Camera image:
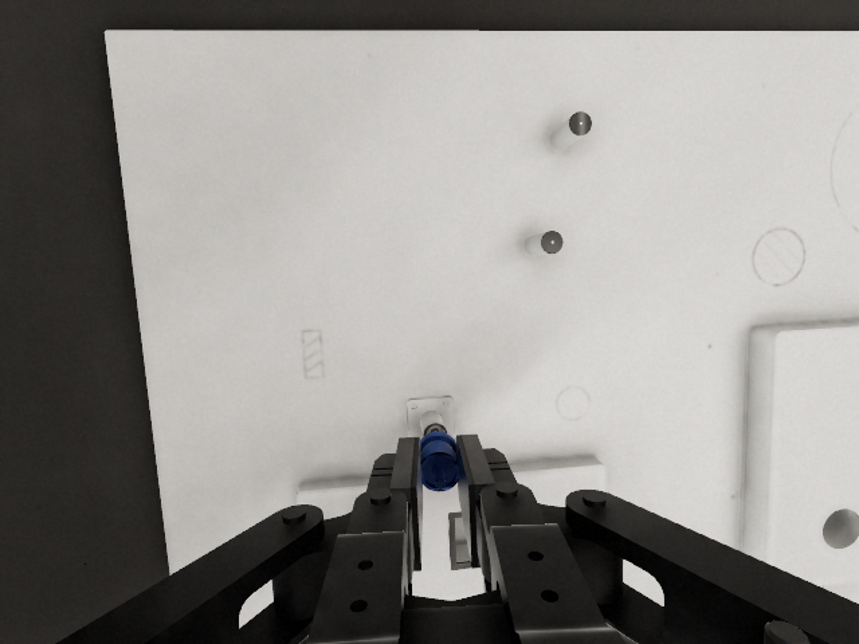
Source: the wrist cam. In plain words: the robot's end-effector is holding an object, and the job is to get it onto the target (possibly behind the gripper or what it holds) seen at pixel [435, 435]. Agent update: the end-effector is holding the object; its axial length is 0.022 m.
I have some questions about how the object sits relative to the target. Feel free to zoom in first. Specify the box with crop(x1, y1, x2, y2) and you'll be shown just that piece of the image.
crop(370, 370, 510, 510)
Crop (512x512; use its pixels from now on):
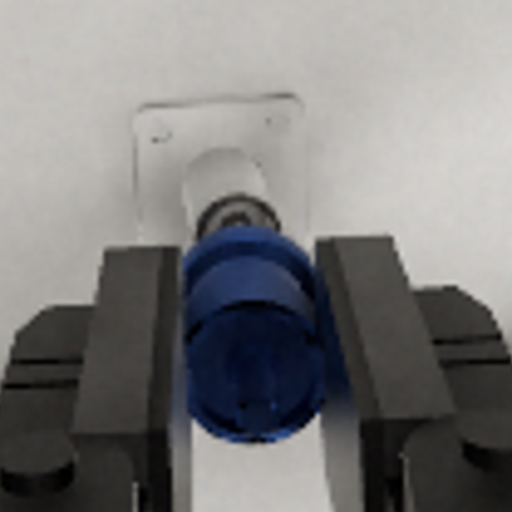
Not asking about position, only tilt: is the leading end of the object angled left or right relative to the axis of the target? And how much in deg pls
right, 5°
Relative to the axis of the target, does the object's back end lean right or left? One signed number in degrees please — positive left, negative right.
5
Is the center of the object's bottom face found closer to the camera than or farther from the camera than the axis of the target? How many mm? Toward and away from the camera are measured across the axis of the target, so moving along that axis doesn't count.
farther, 5 mm
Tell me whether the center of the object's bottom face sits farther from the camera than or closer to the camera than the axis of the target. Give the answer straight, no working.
farther
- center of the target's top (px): [239, 238]
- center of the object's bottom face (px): [245, 295]
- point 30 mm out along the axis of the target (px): [282, 377]
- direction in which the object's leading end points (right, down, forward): [-0.02, -0.17, 0.98]
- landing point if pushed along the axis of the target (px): [243, 288]
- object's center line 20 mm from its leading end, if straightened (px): [273, 390]
